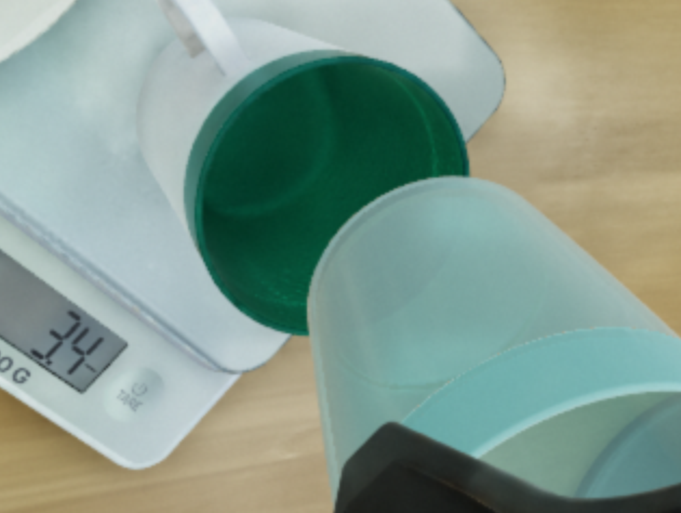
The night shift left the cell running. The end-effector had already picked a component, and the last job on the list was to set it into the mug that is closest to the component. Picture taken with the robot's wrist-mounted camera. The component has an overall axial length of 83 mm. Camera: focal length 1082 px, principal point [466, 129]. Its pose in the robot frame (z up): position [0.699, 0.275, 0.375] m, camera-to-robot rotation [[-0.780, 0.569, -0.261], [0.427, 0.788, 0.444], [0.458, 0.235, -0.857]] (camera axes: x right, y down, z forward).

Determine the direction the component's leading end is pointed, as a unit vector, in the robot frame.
[-0.21, -0.10, -0.97]

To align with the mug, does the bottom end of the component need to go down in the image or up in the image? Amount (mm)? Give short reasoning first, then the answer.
Leading end at [432, 286], mug at [341, 200]
Gap along the axis ≈ 52.1 mm
Pushed straight in, it lands at [345, 213]
Its miss has a component of 13.7 px down in the image
Scale that way ≈ 3.68 px/mm
Offset = 13.7 / 3.68 = 3.7 mm
Answer: up, 3.7 mm

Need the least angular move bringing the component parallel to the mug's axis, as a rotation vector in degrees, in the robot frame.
[6, -12, 0]

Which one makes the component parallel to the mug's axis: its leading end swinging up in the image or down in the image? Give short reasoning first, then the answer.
Leading end at [432, 286]
50 mm back along its center line: [516, 440]
If it were straight, that would be at [554, 387]
The difference has a component of 47.3 px down in the image
At about 5.06 px/mm, that's 47.3 / 5.06 = 9.3 mm
Its rear end leans asin(9.3 / 50) = 11° that way, so its leading end points up in the image
Answer: down

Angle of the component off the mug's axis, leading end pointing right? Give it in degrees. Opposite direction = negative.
8

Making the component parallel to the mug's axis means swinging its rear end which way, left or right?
right

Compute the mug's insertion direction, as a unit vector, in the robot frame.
[0.00, 0.00, -1.00]

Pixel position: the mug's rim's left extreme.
[202, 222]

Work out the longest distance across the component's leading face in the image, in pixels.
255 px

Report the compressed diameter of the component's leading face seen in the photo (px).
201 px

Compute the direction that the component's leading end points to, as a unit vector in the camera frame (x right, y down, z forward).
[-0.32, -0.43, 0.85]

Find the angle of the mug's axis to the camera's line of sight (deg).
27 deg
